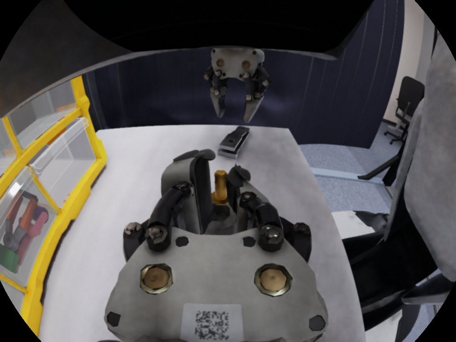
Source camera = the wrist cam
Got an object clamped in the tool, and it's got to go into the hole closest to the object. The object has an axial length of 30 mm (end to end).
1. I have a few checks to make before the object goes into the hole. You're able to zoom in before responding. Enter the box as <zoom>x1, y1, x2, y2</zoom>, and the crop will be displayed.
<zoom>180, 140, 280, 240</zoom>
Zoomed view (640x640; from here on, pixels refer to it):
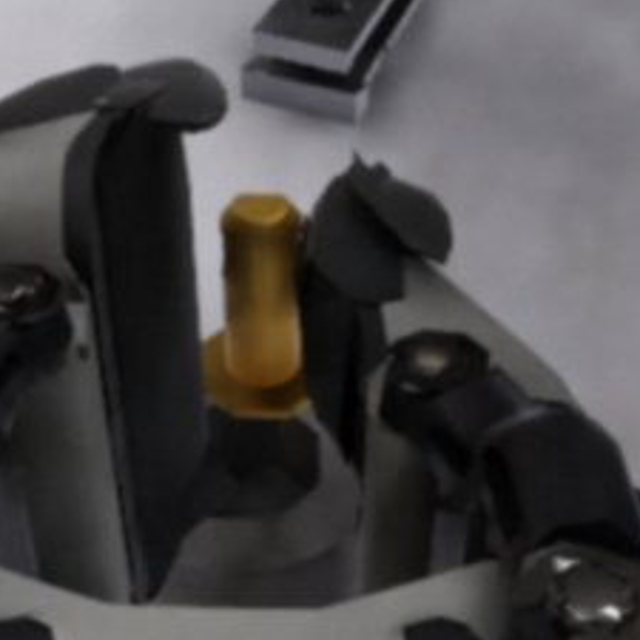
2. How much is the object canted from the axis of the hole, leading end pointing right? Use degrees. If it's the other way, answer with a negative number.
+1
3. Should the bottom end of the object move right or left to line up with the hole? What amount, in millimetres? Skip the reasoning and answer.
Left, 2.6 mm
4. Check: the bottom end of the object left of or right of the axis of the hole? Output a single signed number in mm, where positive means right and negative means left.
+2.6
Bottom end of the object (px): (263, 372)
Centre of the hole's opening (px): (246, 457)
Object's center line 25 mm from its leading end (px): (260, 233)
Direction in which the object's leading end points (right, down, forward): [-0.01, 0.79, 0.61]
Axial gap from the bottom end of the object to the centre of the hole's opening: 19.6 mm
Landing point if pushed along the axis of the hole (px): (263, 455)
